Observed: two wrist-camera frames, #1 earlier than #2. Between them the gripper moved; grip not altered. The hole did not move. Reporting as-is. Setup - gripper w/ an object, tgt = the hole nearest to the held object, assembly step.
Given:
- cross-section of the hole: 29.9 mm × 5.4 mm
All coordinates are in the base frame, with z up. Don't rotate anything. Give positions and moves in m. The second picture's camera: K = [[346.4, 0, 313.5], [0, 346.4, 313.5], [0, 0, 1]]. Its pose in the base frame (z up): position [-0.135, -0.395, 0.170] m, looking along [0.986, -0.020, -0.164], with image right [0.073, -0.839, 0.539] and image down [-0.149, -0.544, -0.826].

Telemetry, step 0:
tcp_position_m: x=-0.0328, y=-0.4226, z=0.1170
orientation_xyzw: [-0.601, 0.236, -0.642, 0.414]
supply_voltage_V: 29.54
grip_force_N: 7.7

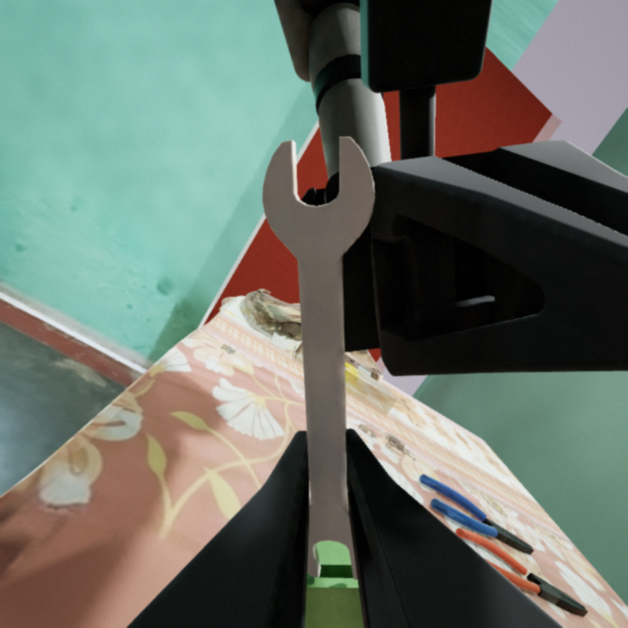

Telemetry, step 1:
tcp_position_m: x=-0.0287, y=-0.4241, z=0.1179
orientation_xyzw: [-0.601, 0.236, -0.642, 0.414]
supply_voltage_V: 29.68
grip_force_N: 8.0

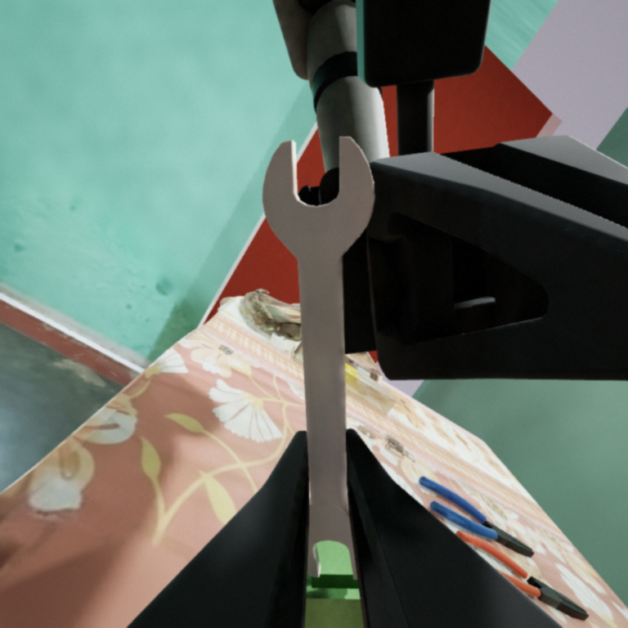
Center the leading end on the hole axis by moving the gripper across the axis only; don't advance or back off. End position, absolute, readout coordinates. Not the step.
x=-0.0288, y=-0.4306, z=0.1220
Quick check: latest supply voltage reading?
29.68 V
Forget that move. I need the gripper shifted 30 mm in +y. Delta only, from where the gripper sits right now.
x=0.0000, y=0.0300, z=0.0000
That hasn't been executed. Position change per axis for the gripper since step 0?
x=0.0041, y=-0.0015, z=0.0009
